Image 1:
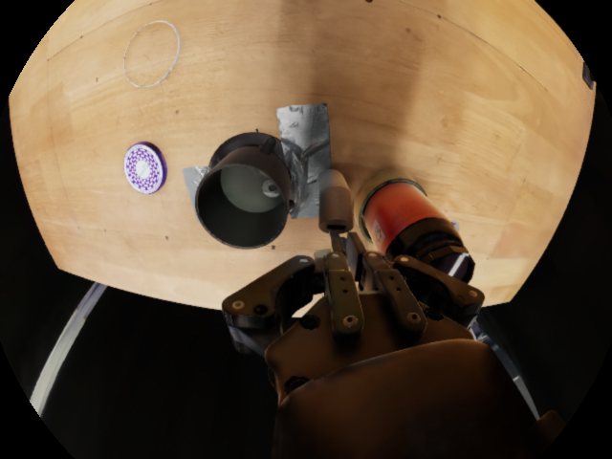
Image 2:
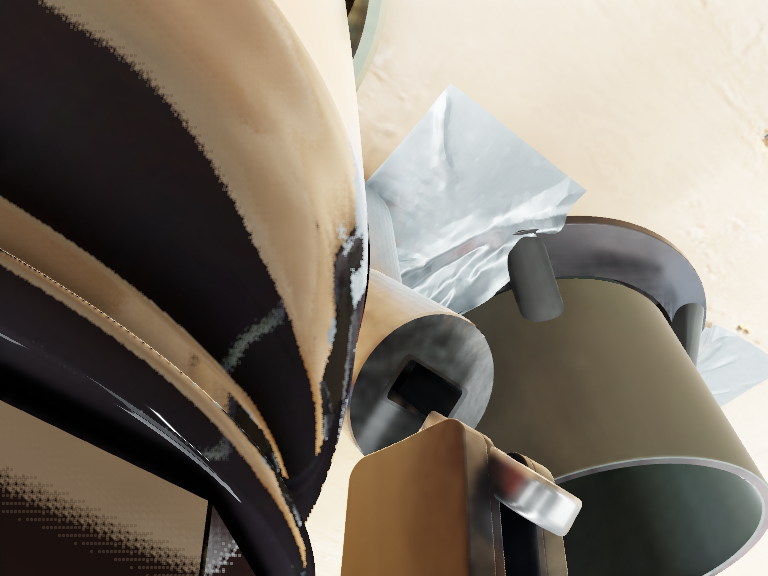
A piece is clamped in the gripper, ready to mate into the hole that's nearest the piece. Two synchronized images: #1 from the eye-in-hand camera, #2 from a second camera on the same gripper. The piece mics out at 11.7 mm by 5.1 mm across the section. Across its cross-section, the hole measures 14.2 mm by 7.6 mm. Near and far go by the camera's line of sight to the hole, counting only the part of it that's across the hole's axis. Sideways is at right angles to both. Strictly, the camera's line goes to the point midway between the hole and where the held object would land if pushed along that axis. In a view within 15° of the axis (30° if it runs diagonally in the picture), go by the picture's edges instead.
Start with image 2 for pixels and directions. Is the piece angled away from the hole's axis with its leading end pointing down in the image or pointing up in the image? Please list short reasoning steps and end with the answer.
Leading end at (439, 432)
20 mm back along its center line: (528, 492)
If it were straight, that would be at (524, 505)
The difference has a component of 12.7 px up in the image
At about 7.89 px/mm, that's 12.7 / 7.89 = 1.6 mm
Its back end leans asin(1.6 / 20) = 5° that way, so its leading end points down in the image
Final answer: down
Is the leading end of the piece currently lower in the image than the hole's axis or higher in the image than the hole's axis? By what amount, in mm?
lower, 3.5 mm
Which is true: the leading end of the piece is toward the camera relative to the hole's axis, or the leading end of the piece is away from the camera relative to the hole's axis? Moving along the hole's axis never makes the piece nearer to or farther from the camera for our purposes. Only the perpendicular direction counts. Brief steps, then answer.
Image 2: leading end at (439, 432), hole at (425, 394)
Image 1: leading end at (340, 237), hole at (336, 227)
Let g be the gap along the axis, d the offset away from image 2's camera, and s the offset downward in image 2
s ≈ 3.5 mm
In image 2 it looks 5.2 mm out along the axis: 0.66 g + 0.75 d - 0.02 s = 5.2
In image 1 it looks 8.3 mm out along the axis: 0.9 g - 0.12 d - 0.41 s = 8.3
Solving: g = 10.5 mm, d = -2.2 mm
Final answer: toward
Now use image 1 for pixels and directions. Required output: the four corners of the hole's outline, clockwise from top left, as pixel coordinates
(328, 224), (345, 225), (343, 229), (327, 228)
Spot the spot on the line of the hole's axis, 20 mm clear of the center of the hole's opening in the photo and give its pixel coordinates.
(336, 249)
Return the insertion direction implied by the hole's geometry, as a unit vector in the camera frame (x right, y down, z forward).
[0.04, -0.91, 0.42]
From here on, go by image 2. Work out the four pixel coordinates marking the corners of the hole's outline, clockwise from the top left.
(410, 358), (464, 391), (440, 427), (384, 397)
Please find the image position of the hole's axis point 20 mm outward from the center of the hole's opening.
(499, 451)
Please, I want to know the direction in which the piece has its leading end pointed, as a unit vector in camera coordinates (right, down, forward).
[-0.50, -0.19, 0.85]
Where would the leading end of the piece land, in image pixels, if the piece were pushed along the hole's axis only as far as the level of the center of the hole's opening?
(405, 404)
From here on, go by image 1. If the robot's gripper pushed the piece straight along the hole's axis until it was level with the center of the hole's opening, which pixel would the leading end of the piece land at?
(340, 225)
